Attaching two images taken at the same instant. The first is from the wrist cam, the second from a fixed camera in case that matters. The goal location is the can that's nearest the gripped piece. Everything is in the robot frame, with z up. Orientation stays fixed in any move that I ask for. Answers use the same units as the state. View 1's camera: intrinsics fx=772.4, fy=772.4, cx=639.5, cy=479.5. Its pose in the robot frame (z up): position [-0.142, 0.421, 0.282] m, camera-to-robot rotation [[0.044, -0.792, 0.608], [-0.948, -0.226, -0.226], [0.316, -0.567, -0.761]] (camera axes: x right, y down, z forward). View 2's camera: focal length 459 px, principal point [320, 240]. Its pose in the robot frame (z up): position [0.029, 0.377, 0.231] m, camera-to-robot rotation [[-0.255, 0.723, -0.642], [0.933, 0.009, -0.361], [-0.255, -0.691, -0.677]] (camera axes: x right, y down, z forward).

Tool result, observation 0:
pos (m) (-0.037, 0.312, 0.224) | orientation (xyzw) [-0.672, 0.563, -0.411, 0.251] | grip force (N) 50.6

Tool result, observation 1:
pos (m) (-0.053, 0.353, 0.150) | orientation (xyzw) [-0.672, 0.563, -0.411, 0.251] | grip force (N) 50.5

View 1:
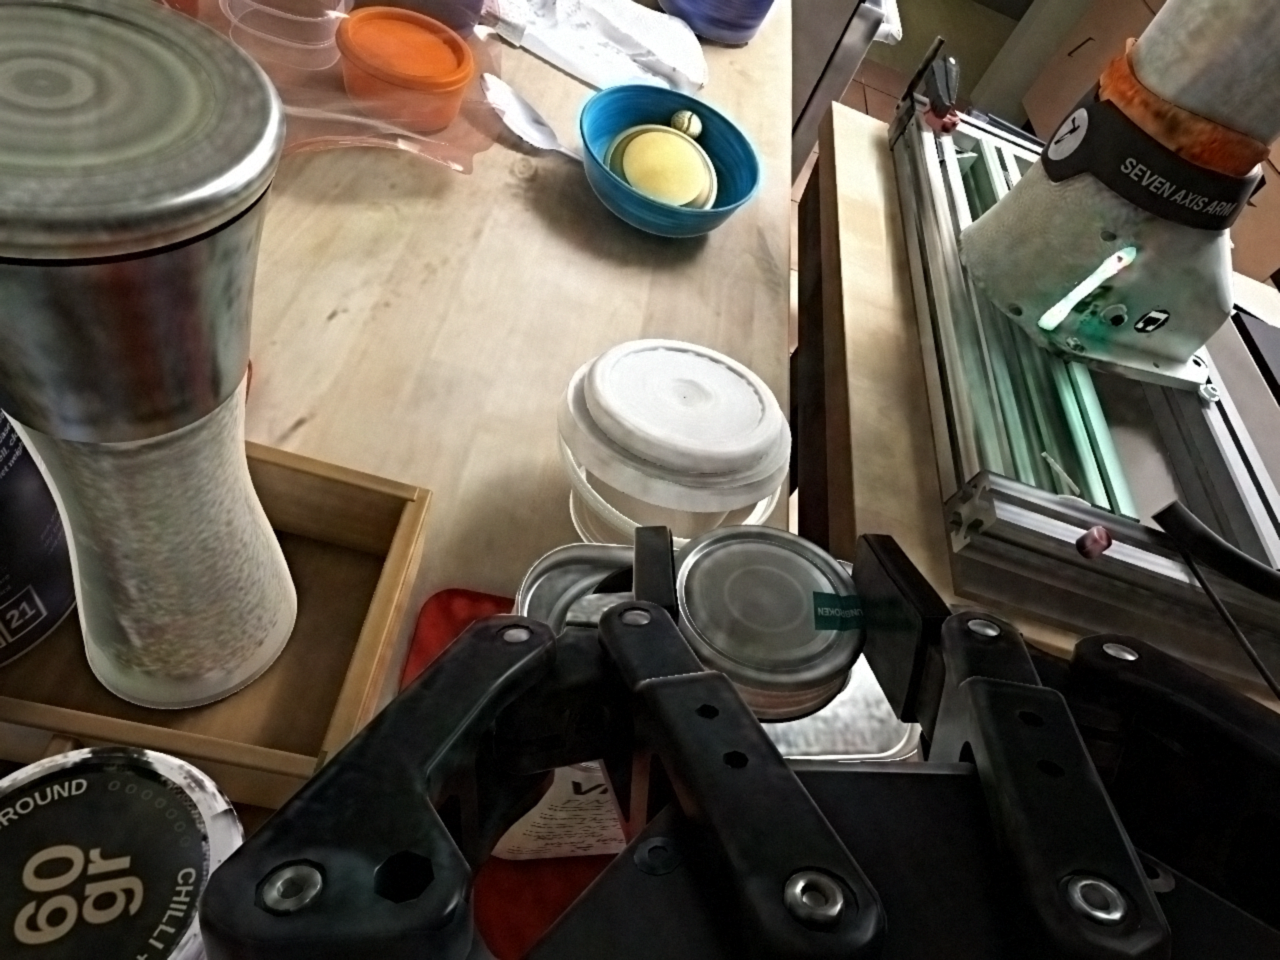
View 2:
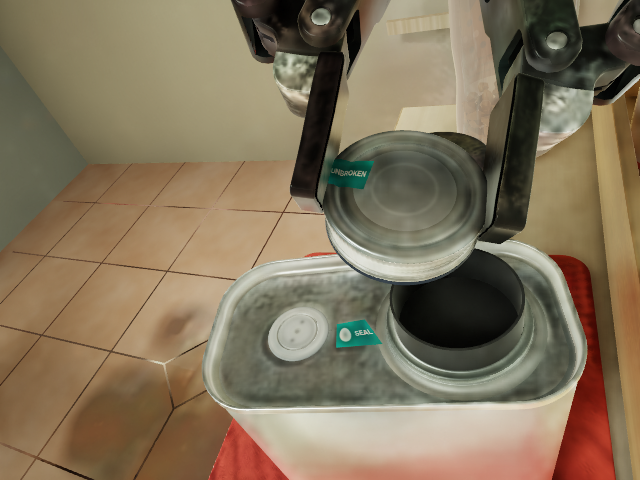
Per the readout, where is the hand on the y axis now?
0.353 m
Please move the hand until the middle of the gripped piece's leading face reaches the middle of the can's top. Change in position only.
(0.008, 0.014, -0.023)
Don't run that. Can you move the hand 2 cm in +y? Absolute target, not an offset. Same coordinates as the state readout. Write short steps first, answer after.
Now at (-0.053, 0.353, 0.150)
Move by (0.000, 0.020, 0.000)
x: -0.053 + 0.000 = -0.053
y: 0.353 + 0.020 = 0.373
z: 0.150 + 0.000 = 0.150
Answer: (-0.053, 0.373, 0.150)
